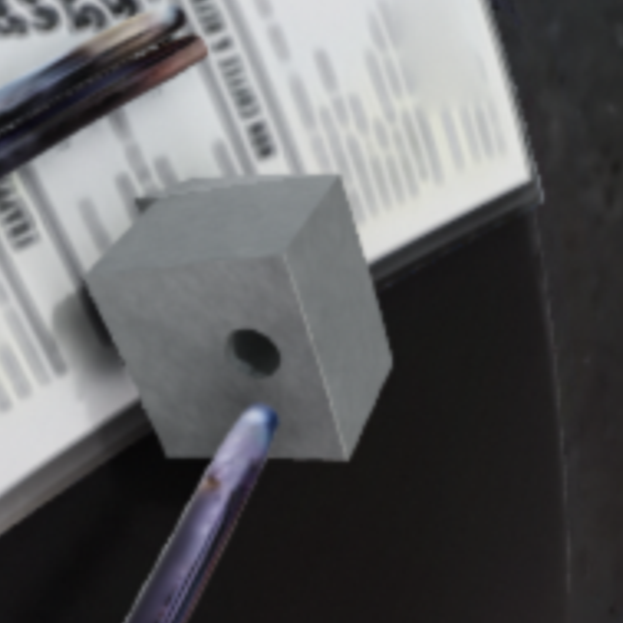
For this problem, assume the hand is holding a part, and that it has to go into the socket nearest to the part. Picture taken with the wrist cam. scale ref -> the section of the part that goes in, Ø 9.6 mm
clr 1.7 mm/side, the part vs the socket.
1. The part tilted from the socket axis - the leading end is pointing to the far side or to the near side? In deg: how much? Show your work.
Leading end at (262, 416)
50 mm back along its center line: (181, 574)
If it were straight, that would be at (170, 576)
The difference has a component of 6.9 px to the near side
At about 3.23 px/mm, that's 6.9 / 3.23 = 2.1 mm
Its tail end leans asin(2.1 / 50) = 2° that way, so its leading end points to the far side
So: far side, 2°

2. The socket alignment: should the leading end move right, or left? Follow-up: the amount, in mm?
left, 8.8 mm

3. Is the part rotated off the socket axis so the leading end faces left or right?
left

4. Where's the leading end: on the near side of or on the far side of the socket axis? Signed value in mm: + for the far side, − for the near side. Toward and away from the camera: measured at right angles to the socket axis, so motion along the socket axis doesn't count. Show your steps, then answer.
Leading end at (262, 416), socket at (251, 353)
Gap along the axis ≈ 6.7 mm
Pushed straight in, it lands at (272, 399)
Its miss has a component of 28.3 px to the far side
Scale that way ≈ 3.42 px/mm
Offset = 28.3 / 3.42 = 8.3 mm
So: 8.3
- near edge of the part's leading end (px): (270, 404)
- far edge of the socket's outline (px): (240, 373)
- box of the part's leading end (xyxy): [244, 401, 280, 431]
